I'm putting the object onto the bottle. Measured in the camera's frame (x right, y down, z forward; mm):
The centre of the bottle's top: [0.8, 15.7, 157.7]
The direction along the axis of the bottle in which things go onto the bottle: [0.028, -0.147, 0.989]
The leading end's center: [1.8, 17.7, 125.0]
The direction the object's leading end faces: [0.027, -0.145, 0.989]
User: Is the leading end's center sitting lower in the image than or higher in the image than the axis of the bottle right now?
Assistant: Higher
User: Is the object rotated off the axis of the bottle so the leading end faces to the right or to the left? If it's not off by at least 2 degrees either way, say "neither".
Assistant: neither
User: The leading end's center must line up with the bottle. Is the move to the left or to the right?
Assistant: Left
